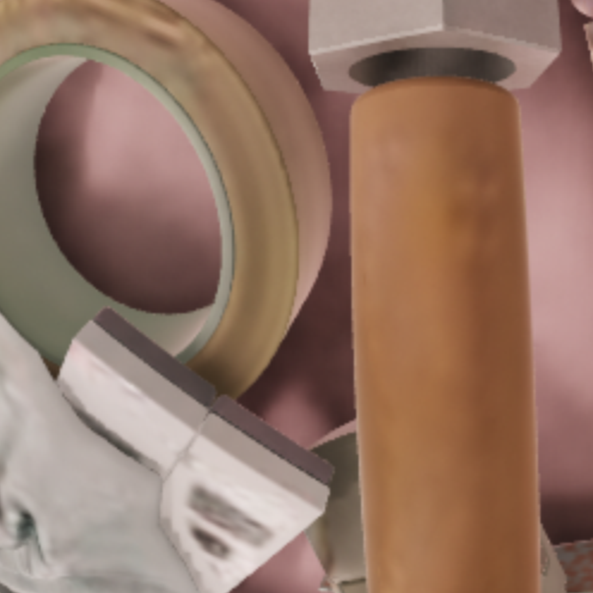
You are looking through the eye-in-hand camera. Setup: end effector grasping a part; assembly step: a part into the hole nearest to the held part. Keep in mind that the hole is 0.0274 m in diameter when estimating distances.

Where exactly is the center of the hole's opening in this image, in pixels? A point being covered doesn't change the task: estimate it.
(432, 72)

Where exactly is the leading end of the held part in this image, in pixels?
(435, 102)

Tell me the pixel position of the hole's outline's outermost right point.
(515, 70)

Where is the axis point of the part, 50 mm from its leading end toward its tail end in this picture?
(446, 425)

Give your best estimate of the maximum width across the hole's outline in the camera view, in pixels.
167 px

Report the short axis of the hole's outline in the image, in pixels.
44 px

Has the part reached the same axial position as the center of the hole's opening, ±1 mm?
no

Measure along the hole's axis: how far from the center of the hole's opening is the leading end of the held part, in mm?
5.5 mm

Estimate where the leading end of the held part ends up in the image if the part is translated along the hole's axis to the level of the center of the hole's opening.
(434, 69)

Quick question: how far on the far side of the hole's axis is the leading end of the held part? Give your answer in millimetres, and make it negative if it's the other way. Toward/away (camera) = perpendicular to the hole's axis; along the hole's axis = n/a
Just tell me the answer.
-2.0

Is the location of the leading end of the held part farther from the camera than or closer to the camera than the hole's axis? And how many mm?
closer, 2.0 mm

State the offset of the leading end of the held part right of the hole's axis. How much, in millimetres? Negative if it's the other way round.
0.4

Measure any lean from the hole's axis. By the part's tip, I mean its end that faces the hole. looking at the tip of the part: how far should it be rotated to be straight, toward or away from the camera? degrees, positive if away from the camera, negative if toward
-6°

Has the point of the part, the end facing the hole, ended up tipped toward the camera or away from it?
Away from it
